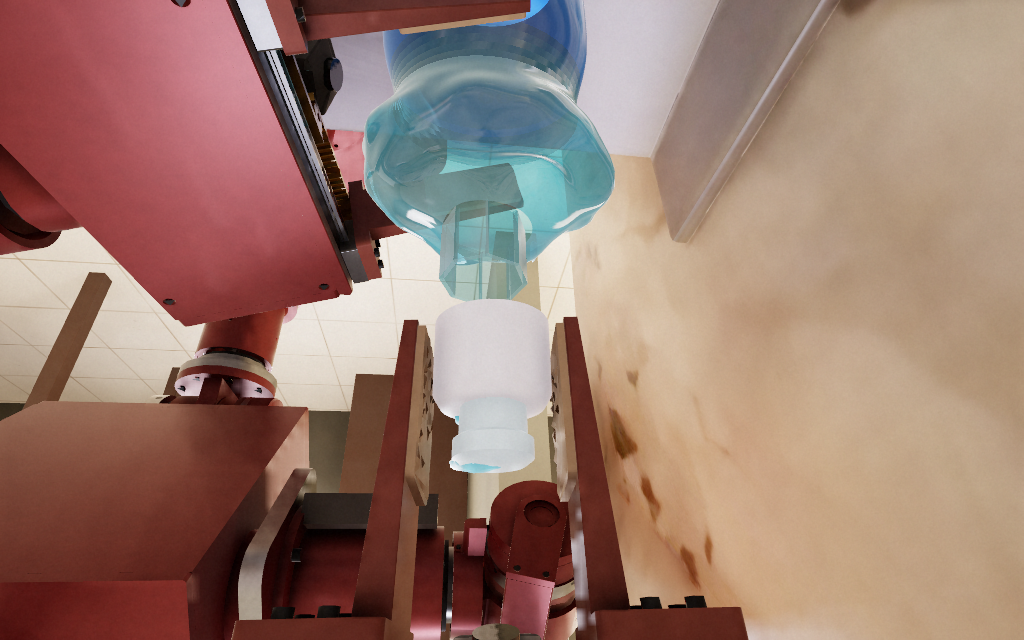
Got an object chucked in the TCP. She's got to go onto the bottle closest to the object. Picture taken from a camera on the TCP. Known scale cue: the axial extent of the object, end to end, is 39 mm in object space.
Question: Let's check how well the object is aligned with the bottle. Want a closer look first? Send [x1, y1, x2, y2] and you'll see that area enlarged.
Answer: [300, 190, 640, 530]
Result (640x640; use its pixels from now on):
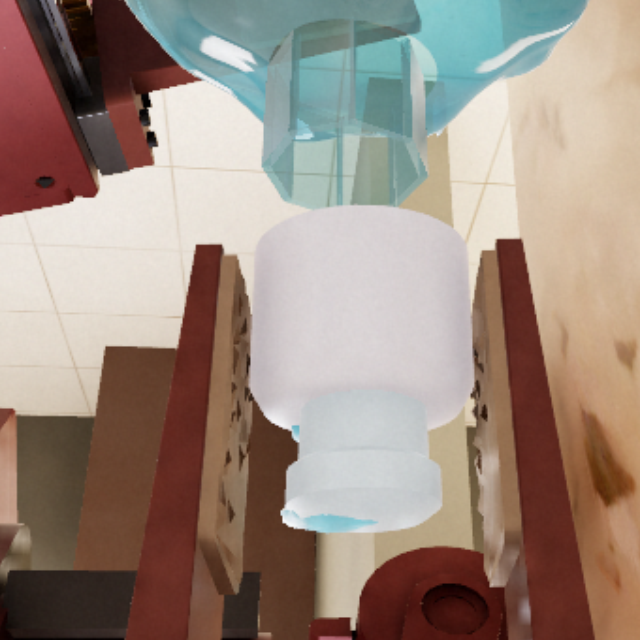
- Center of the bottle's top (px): (346,171)
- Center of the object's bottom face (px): (361,258)
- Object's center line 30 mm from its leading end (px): (362,460)
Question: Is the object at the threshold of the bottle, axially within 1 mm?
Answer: No
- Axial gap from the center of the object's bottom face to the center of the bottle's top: 15.7 mm
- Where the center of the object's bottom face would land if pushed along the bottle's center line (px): (361,170)
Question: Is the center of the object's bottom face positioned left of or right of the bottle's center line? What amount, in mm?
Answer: Right, 2.4 mm
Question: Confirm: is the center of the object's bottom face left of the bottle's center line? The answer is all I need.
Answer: No
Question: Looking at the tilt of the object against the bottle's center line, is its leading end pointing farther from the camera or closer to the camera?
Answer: Closer
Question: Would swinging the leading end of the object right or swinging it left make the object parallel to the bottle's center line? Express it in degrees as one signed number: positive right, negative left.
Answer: 0
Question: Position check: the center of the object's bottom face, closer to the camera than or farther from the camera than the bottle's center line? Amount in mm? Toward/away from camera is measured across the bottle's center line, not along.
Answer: Closer, 0.2 mm
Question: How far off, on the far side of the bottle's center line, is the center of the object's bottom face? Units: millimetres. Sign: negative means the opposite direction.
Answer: -0.2
